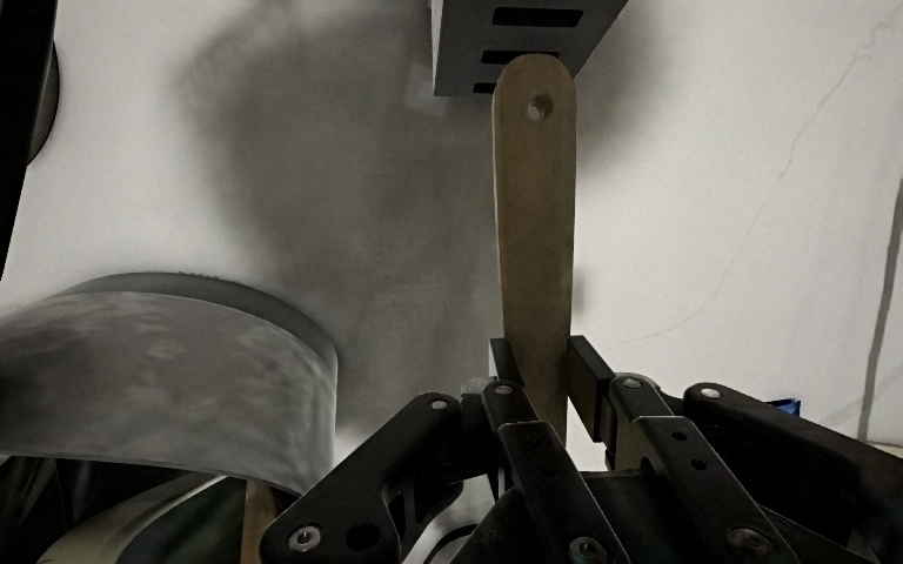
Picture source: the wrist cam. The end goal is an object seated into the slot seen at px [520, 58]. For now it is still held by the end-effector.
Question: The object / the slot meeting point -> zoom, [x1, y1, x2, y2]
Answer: [310, 0, 770, 460]
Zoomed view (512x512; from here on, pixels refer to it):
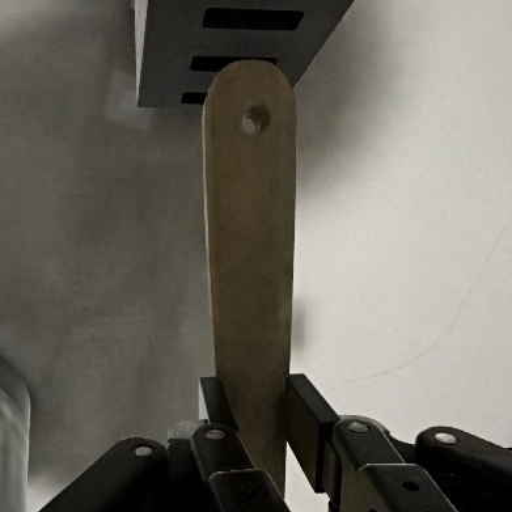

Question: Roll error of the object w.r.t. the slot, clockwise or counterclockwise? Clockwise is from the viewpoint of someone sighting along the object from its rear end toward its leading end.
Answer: counterclockwise

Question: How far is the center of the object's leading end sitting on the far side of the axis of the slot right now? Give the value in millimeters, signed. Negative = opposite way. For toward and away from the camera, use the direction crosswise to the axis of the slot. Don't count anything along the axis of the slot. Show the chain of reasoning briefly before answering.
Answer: Leading end at (248, 63), slot at (233, 64)
Gap along the axis ≈ 9.5 mm
Pushed straight in, it lands at (247, 33)
Its miss has a component of 28.8 px towards the camera
Scale that way ≈ 1.8 px/mm
Offset = 28.8 / 1.8 = 16.0 mm
So: -16.0

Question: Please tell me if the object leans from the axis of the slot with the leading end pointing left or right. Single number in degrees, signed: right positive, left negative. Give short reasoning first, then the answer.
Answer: Leading end at (248, 63)
50 mm back along its center line: (249, 226)
If it were straight, that would be at (255, 221)
The difference has a component of 5.3 px left
At about 3.26 px/mm, that's 5.3 / 3.26 = 1.6 mm
Its rear end leans asin(1.6 / 50) = 2° that way, so its leading end points right
So: 2

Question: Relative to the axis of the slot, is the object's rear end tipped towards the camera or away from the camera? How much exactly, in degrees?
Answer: away, 11°

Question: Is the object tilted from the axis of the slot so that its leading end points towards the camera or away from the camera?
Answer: towards
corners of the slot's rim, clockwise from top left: (193, 55), (279, 58), (271, 72), (189, 70)
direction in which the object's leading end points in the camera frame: [-0.03, -0.99, -0.12]
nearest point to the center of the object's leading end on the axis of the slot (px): (234, 91)
